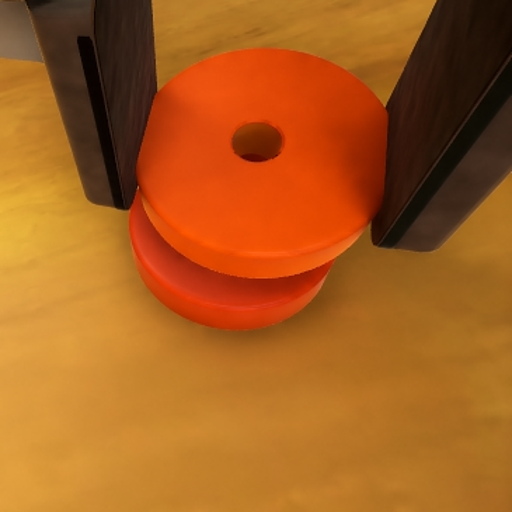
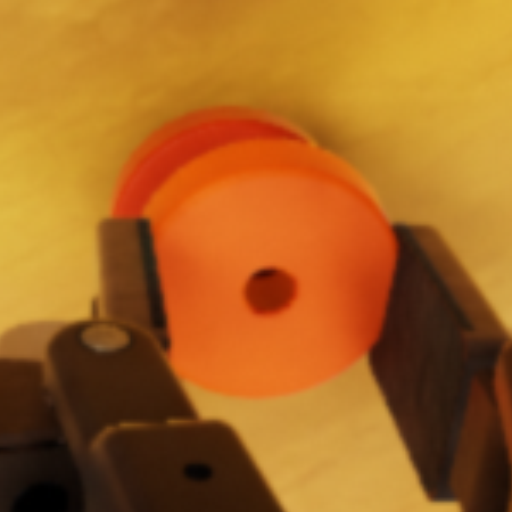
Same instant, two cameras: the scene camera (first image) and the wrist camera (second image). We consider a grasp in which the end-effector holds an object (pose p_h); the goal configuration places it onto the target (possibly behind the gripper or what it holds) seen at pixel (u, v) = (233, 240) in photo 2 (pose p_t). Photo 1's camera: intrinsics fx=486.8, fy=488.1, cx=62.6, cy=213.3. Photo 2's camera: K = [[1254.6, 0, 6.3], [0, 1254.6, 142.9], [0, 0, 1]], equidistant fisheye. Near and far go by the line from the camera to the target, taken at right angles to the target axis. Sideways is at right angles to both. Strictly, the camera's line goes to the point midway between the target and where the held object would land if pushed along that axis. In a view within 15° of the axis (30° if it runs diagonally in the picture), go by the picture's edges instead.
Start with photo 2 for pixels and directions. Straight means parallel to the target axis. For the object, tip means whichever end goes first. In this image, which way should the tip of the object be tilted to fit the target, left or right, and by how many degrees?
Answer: Left, 3.6 degrees

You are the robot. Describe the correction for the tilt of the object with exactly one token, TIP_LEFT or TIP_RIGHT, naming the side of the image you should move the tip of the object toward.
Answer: TIP_LEFT

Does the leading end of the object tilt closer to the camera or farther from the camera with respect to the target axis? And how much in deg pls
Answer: Closer, 8.4 degrees

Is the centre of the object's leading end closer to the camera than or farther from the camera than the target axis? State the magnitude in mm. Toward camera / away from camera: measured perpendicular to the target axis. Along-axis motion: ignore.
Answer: Closer, 1 mm
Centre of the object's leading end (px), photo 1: (250, 173)
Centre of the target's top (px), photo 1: (229, 215)
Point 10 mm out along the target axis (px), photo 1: (233, 181)
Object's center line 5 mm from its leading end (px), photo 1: (253, 157)
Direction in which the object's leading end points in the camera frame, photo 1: [0.24, 0.43, 0.87]
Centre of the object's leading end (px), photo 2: (260, 254)
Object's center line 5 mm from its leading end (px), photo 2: (265, 273)
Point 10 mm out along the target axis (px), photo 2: (241, 265)
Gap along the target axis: 10 mm
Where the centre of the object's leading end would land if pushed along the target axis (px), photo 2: (250, 229)
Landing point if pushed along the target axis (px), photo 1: (244, 209)

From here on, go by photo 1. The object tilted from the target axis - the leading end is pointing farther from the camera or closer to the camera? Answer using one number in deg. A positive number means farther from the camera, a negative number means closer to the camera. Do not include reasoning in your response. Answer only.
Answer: 9.1

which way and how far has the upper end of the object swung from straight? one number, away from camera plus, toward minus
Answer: -9.1°
